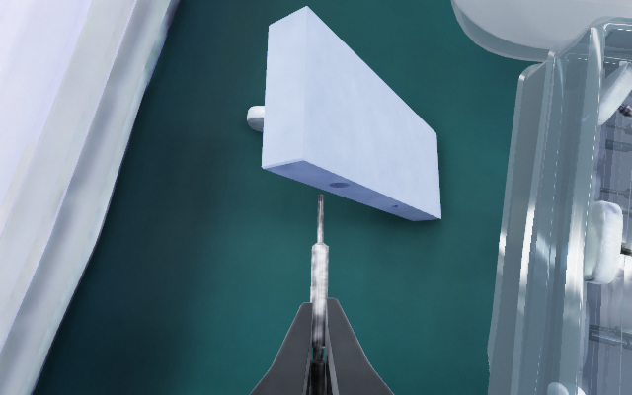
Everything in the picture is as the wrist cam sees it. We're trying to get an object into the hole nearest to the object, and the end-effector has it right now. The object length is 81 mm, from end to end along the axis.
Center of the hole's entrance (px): x=339, y=185
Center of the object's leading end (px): x=321, y=194
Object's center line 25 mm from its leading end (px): x=319, y=263
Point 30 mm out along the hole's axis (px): x=339, y=270
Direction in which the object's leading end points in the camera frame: [0.02, -0.94, 0.34]
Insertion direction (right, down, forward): [0.02, -0.98, 0.21]
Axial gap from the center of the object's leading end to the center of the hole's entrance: 3.2 mm
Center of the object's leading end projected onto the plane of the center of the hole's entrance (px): x=321, y=186
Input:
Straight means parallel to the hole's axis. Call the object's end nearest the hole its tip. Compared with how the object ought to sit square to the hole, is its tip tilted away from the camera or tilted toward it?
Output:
Away from the camera
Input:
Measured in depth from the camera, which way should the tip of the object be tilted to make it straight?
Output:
Toward the camera
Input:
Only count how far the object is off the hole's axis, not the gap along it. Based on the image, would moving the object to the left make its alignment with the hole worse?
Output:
Yes
